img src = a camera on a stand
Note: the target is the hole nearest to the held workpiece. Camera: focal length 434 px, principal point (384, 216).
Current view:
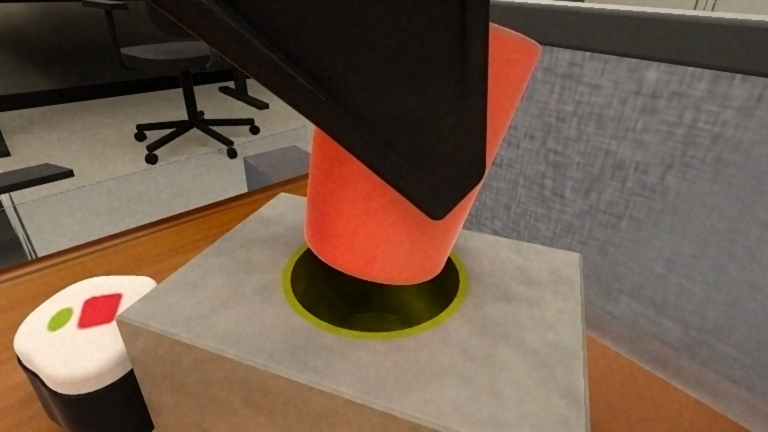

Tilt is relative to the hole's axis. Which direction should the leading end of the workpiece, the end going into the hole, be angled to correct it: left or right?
right
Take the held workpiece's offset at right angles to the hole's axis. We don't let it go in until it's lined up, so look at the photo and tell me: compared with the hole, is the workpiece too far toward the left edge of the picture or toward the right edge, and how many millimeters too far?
Toward the left edge, 0.6 mm
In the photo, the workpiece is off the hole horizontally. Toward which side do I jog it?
The right side
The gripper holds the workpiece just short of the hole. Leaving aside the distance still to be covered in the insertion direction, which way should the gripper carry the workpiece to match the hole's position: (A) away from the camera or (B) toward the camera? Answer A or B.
B
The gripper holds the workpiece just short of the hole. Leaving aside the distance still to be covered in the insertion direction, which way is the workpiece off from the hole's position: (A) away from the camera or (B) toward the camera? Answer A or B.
A
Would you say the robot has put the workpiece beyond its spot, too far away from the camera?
Yes
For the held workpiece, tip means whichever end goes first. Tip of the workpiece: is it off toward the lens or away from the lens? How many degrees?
Toward the lens, 10.5°
